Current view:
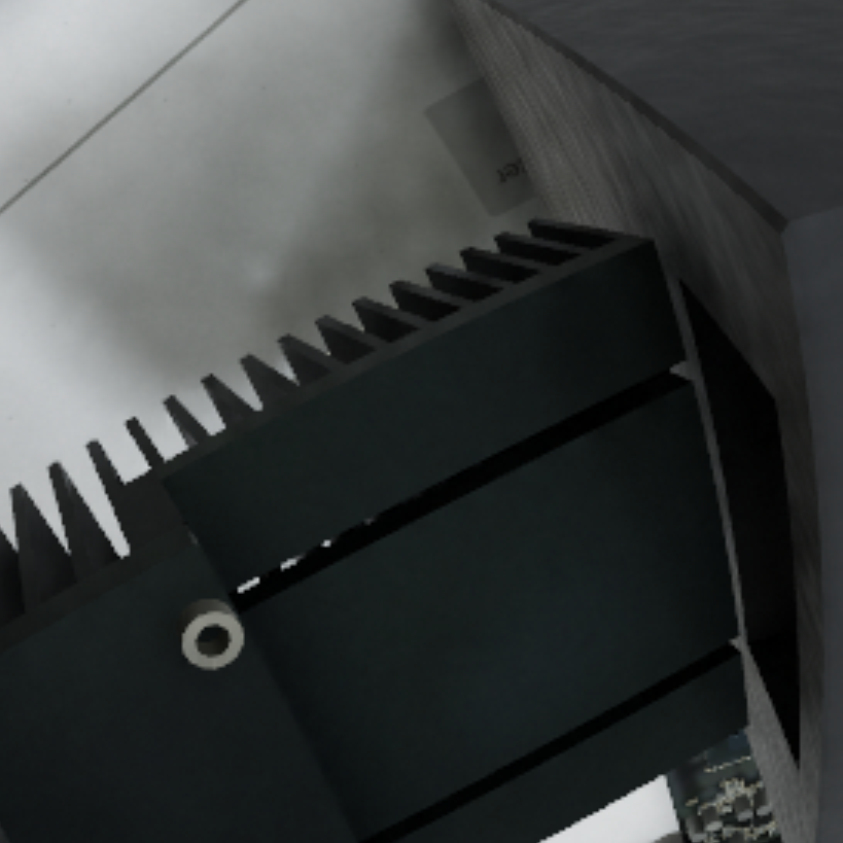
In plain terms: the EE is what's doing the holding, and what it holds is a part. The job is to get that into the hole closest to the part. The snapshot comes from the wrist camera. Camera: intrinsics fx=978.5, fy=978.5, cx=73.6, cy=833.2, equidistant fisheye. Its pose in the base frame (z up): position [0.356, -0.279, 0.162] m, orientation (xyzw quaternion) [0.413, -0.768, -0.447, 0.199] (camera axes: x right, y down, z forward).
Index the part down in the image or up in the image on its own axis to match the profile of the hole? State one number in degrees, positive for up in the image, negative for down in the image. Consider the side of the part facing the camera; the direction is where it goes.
-13
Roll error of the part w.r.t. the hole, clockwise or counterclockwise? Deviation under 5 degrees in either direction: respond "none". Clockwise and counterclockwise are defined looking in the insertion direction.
counterclockwise
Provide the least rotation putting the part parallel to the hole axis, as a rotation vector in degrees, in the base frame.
[-18, 0, 7]
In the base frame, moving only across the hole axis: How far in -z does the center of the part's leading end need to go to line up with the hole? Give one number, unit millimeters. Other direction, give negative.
-7.3
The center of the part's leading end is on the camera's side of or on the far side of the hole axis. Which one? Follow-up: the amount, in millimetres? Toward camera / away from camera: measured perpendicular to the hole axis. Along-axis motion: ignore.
camera's side, 0.4 mm
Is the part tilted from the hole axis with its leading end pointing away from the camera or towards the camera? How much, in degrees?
away, 18 degrees
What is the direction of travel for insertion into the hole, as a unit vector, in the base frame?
[0.00, -1.00, 0.00]
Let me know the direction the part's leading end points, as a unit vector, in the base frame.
[-0.13, -0.94, -0.31]
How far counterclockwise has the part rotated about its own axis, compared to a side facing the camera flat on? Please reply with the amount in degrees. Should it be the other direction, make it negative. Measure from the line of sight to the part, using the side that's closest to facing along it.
-33
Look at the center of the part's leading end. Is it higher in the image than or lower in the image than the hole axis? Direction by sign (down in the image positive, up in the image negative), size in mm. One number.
-10.4
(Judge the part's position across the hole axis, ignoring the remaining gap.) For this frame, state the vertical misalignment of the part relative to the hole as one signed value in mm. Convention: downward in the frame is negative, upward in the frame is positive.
+10.4 mm
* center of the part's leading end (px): (663, 479)
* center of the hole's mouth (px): (760, 552)
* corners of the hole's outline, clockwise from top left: (677, 274), (775, 400), (799, 774), (746, 643)
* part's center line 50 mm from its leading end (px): (256, 693)
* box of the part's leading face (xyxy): [536, 217, 749, 725]
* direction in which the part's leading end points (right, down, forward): [0.86, -0.45, -0.24]
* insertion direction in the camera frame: [0.81, -0.26, -0.52]
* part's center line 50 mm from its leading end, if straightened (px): (252, 628)
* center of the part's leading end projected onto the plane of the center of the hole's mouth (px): (727, 458)
